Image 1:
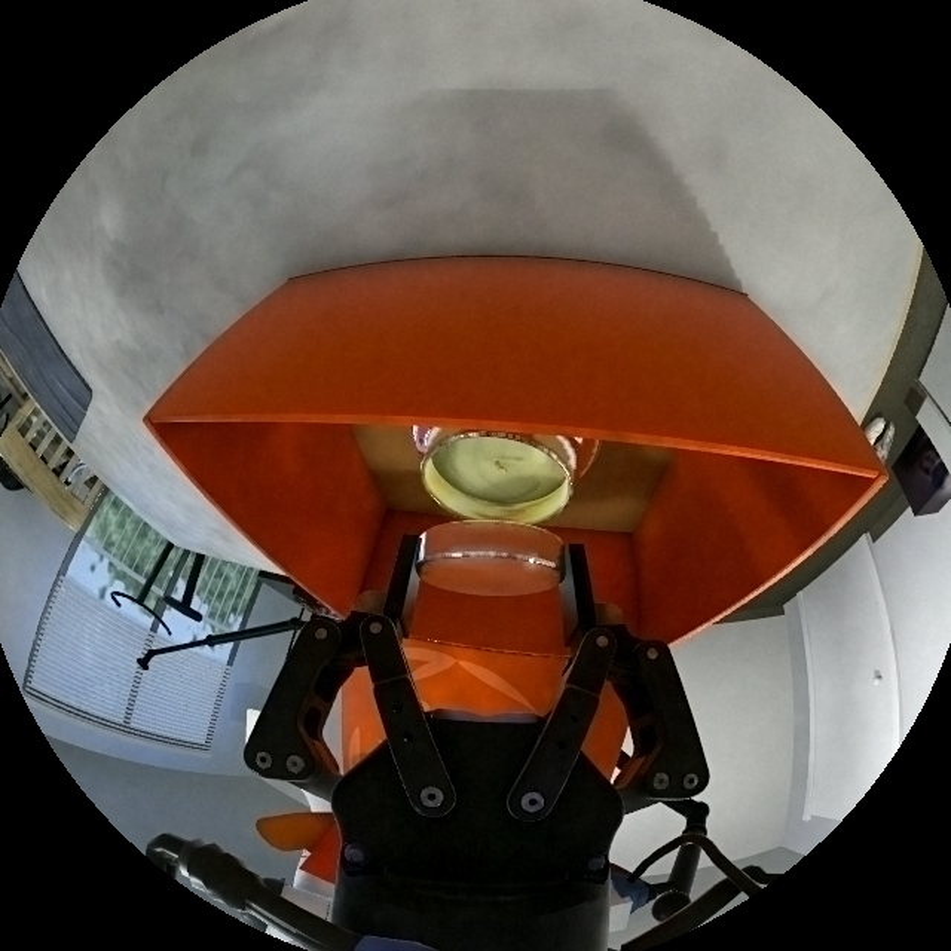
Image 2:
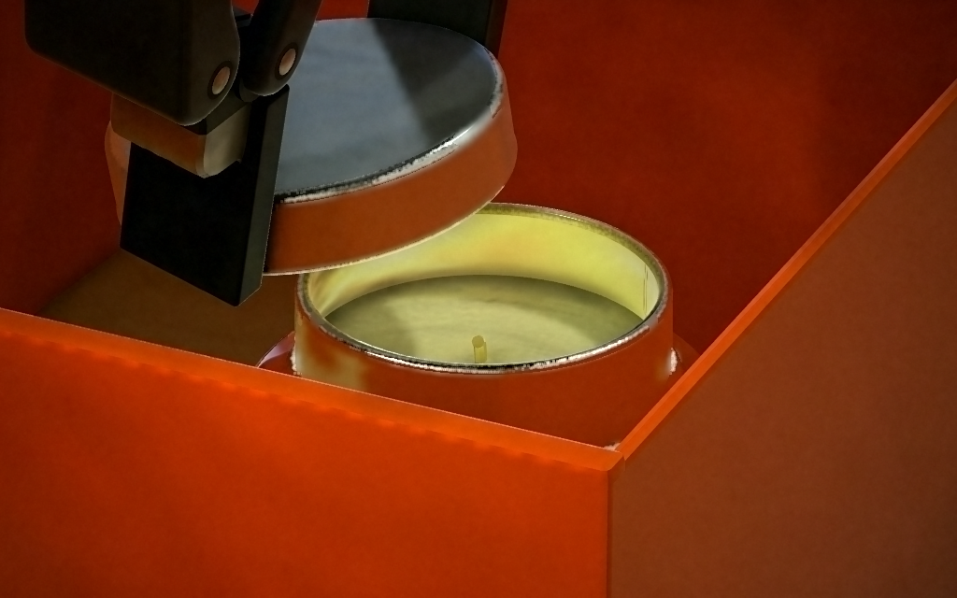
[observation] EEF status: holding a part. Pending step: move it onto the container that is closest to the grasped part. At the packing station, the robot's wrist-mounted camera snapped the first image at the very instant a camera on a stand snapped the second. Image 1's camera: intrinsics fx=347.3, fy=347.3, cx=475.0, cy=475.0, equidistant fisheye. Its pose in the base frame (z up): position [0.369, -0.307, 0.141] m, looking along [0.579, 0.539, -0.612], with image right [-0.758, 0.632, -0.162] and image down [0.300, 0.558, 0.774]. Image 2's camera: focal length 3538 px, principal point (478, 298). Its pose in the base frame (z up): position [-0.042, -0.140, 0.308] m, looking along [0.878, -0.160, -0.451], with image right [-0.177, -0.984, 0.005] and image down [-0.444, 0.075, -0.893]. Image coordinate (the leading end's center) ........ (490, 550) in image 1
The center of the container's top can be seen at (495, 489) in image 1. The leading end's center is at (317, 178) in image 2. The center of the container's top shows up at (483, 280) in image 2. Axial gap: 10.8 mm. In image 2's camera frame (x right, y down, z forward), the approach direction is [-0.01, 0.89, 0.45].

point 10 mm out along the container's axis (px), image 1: (491, 511)
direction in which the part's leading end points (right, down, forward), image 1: [0.06, -0.85, 0.53]
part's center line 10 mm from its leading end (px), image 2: (307, 122)
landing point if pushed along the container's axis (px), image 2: (318, 240)
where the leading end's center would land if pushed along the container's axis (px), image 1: (494, 528)
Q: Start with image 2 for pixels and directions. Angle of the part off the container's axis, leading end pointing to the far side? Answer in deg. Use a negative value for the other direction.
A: 1.8
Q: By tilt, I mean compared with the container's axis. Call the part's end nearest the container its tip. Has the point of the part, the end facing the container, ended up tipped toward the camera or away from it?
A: Away from it
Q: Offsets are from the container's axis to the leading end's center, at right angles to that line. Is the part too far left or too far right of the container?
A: left
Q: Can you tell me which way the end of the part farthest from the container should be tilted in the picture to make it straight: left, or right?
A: Right
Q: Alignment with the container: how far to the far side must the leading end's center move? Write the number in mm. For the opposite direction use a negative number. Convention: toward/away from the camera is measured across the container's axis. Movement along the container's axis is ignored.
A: -14.4
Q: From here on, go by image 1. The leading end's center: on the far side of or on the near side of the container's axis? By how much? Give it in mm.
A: far side, 29.5 mm
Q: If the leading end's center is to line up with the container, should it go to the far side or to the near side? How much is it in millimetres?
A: near side, 29.5 mm
